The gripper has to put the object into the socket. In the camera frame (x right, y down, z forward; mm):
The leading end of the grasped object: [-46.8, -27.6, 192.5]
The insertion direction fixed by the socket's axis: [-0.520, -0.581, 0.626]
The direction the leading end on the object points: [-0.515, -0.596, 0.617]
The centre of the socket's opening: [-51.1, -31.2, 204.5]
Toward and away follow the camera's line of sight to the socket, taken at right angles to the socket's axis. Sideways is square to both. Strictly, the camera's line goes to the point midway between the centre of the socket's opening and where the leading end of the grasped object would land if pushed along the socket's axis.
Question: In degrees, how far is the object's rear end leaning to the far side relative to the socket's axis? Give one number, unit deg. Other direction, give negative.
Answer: 1
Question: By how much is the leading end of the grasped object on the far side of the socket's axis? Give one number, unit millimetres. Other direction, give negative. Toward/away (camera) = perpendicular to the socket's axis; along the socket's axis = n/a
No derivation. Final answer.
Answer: -6
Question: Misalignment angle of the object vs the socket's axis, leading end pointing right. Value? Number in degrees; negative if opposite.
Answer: 1
